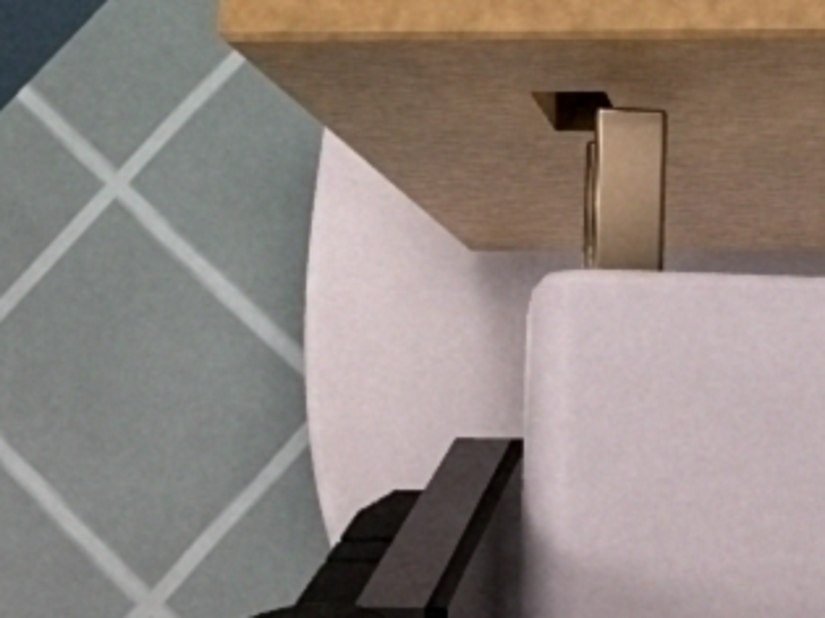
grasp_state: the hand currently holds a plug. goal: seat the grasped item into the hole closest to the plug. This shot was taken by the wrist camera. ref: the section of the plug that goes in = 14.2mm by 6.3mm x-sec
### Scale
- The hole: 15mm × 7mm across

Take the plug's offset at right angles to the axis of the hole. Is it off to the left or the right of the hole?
right
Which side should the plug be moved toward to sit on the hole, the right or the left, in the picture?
left
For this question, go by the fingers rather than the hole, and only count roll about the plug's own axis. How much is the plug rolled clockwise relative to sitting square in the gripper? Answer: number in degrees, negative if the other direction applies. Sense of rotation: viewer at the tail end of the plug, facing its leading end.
11
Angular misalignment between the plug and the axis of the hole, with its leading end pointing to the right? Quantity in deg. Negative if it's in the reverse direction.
0
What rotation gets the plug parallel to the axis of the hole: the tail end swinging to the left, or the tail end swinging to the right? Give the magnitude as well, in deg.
0°
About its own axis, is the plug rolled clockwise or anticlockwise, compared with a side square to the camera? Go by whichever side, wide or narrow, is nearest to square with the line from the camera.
clockwise
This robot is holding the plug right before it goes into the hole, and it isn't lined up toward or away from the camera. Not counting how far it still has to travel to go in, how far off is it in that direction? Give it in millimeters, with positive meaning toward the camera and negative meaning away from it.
+8.7 mm
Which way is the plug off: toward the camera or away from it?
Toward the camera, 8.7 mm.
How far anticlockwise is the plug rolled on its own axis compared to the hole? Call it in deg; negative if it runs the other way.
-12
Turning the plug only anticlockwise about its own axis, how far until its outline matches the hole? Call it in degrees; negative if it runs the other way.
12
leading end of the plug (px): (625, 126)
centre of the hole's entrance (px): (579, 112)
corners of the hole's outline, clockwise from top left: (529, 91), (605, 91), (624, 131), (555, 131)
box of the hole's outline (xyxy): [529, 91, 624, 131]
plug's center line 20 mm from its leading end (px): (619, 345)
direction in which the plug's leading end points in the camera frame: [0.01, -0.98, 0.22]
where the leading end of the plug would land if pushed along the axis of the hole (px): (626, 89)
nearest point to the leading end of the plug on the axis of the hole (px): (578, 147)
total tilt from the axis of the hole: 0°
